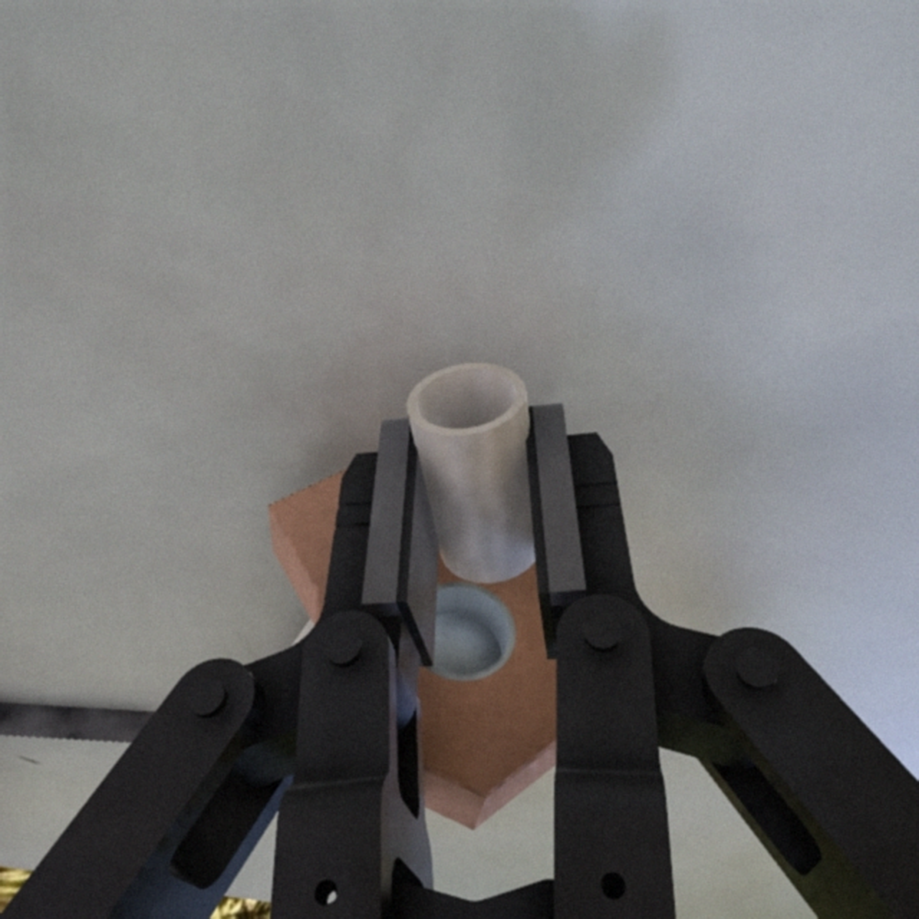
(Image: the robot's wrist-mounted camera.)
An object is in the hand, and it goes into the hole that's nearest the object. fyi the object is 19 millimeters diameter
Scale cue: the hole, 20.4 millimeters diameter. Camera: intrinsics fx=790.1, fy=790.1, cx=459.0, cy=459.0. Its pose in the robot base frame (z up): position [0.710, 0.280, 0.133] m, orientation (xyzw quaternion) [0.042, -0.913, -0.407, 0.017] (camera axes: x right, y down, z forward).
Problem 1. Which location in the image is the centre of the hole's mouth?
[460, 629]
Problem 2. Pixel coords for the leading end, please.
[490, 543]
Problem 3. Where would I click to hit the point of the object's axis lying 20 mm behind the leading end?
[477, 463]
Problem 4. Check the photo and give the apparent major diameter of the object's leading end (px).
103
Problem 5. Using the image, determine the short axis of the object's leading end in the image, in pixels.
75
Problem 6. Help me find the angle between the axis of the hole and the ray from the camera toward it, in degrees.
30
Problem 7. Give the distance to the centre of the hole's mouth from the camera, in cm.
16.7 cm
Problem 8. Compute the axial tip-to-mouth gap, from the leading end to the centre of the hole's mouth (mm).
25.7
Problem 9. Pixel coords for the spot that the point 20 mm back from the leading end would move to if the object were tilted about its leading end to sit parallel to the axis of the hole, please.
[507, 473]
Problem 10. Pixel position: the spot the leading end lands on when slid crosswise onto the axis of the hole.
[476, 558]
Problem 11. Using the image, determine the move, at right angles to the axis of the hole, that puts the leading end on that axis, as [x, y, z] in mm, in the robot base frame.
[2.7, -0.1, 3.5]
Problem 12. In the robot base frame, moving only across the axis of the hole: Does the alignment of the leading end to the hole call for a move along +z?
yes
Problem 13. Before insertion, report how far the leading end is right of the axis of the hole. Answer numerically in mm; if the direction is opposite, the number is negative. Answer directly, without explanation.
2.0
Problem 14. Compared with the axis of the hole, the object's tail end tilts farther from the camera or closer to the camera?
farther
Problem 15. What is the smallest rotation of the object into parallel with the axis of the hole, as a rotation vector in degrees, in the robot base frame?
[-7, 0, -14]
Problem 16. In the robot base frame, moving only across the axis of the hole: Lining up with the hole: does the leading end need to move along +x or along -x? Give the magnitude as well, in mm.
2.7 mm +x
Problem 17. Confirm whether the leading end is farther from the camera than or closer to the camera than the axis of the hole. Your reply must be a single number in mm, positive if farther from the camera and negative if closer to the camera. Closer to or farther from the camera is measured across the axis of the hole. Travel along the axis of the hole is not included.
4.0
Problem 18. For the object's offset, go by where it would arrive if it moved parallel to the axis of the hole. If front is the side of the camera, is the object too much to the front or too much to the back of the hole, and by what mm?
Too much to the back, 4.0 mm.
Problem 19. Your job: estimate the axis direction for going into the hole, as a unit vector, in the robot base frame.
[0.02, 1.00, 0.00]
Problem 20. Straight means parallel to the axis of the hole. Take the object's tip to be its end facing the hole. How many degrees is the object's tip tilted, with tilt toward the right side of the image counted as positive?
16°
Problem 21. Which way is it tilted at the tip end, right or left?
right
